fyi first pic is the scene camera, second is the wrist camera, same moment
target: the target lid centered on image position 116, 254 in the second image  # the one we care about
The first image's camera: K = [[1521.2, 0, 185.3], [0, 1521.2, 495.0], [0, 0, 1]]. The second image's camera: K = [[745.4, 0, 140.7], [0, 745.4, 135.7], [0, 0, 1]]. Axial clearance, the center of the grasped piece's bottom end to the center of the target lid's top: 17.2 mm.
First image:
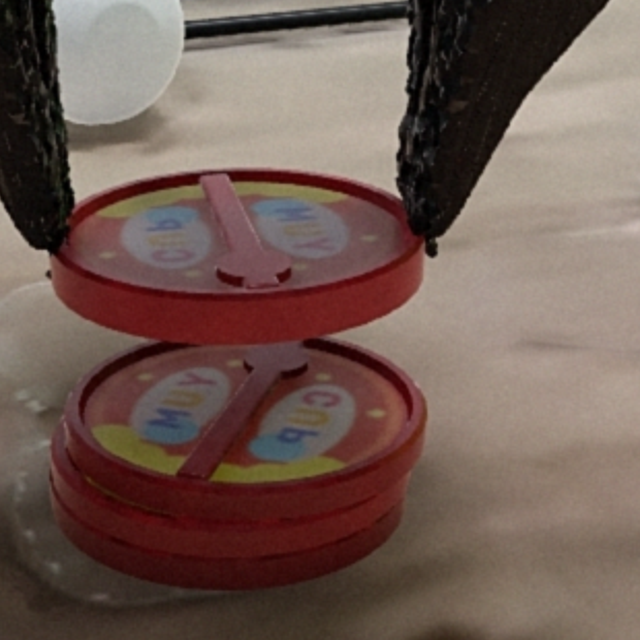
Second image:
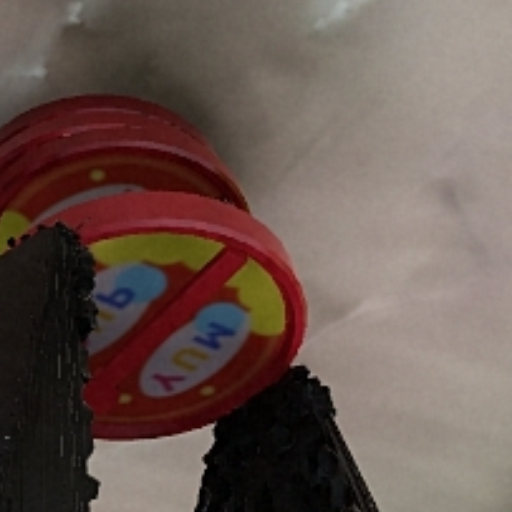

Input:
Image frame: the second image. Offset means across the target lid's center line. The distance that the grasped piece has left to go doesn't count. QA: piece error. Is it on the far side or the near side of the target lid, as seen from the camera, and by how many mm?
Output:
Near side, 3.9 mm
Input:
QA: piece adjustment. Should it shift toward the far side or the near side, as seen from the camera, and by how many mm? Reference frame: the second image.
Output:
Far side, 3.9 mm
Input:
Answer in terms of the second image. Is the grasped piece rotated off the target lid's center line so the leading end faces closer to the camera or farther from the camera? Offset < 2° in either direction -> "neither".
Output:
neither
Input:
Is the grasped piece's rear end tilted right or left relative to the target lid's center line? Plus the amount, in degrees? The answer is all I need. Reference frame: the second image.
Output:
0°
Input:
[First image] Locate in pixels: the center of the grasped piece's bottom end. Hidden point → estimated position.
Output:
(236, 269)
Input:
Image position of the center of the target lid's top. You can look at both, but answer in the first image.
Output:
(244, 399)
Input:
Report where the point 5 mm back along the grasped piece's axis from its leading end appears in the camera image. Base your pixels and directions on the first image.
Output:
(236, 234)
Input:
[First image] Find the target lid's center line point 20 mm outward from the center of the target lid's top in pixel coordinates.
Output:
(244, 263)
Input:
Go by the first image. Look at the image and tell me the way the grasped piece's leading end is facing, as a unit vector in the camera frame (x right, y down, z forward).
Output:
[0.03, 0.87, 0.50]
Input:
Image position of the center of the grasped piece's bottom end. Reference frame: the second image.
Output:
(140, 313)
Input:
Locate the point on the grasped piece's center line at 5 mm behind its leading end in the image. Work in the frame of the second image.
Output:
(143, 339)
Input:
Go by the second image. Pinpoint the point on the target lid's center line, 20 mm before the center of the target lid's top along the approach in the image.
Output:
(125, 346)
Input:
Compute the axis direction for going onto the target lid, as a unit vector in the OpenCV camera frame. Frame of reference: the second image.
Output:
[-0.10, -0.59, 0.80]
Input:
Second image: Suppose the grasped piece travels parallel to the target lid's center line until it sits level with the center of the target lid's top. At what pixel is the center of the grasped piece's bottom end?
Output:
(131, 237)
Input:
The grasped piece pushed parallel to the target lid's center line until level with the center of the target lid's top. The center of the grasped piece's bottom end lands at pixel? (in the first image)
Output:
(237, 384)
